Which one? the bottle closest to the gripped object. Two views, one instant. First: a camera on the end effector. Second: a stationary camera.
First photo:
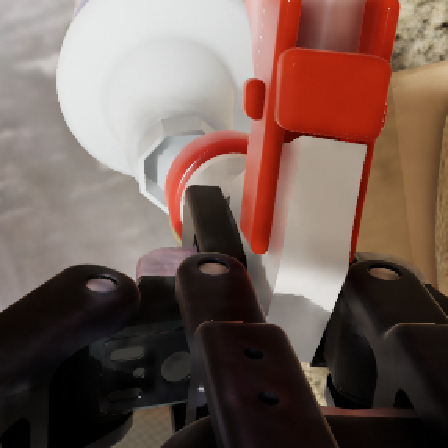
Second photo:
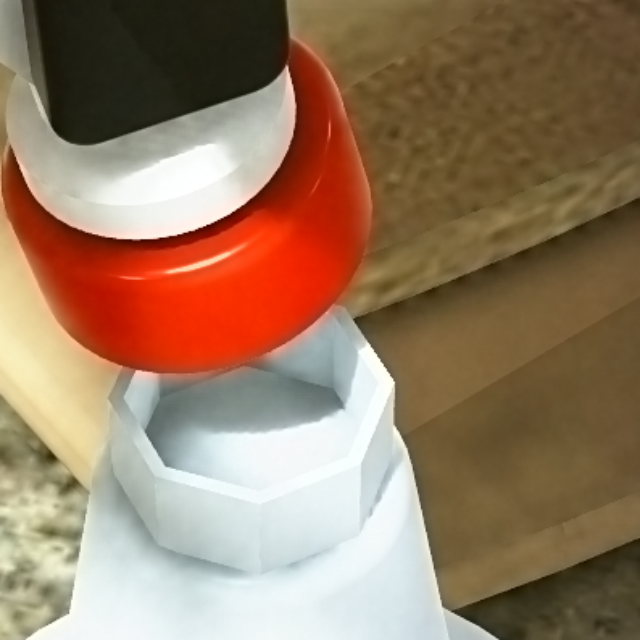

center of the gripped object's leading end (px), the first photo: (226, 190)
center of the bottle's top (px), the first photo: (184, 172)
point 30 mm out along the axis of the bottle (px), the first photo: (195, 222)
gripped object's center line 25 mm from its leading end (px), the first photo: (242, 214)
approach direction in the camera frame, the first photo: [0.02, -0.38, 0.92]
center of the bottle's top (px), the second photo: (250, 390)
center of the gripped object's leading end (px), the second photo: (201, 230)
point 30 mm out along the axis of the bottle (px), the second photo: (247, 183)
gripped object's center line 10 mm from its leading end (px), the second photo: (178, 168)
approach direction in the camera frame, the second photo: [0.09, 0.61, 0.79]
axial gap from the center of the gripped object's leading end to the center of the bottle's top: 13.3 mm
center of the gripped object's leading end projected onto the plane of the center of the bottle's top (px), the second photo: (204, 319)
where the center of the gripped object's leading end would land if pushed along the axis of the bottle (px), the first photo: (219, 170)

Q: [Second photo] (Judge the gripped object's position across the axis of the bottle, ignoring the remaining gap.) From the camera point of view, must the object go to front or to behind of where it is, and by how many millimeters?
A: To front, 9.0 mm

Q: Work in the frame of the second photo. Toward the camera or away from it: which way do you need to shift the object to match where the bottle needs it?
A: Toward

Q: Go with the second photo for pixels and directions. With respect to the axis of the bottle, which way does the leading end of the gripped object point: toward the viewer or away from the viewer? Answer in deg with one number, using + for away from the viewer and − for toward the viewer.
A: +4

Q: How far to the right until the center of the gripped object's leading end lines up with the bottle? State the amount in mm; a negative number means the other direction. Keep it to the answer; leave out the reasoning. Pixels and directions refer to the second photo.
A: +4.3

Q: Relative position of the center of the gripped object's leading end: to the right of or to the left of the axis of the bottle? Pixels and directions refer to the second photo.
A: left

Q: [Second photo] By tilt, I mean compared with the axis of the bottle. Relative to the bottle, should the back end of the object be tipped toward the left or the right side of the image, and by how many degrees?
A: Toward the right side, 12 degrees

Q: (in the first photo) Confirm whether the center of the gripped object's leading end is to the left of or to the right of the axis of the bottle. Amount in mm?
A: 9.8 mm right

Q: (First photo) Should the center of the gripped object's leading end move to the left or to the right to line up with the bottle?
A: left
